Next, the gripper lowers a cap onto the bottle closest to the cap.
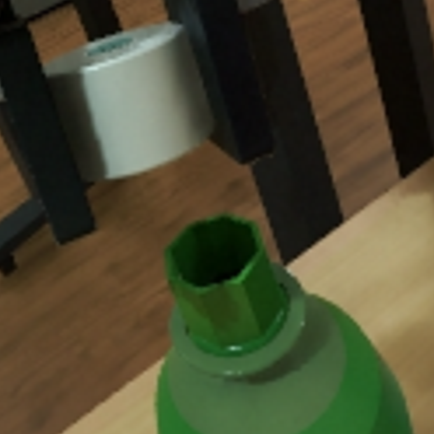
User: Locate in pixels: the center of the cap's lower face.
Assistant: (142,145)
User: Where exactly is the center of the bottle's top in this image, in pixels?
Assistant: (212,250)
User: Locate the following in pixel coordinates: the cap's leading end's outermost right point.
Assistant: (214,120)
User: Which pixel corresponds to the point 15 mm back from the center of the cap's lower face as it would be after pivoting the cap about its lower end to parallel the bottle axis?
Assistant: (115,79)
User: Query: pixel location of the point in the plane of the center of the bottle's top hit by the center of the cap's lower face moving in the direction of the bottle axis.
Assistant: (198,284)
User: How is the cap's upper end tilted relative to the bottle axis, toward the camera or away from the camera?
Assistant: Away
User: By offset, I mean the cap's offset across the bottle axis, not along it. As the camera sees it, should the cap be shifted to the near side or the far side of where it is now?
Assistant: the far side
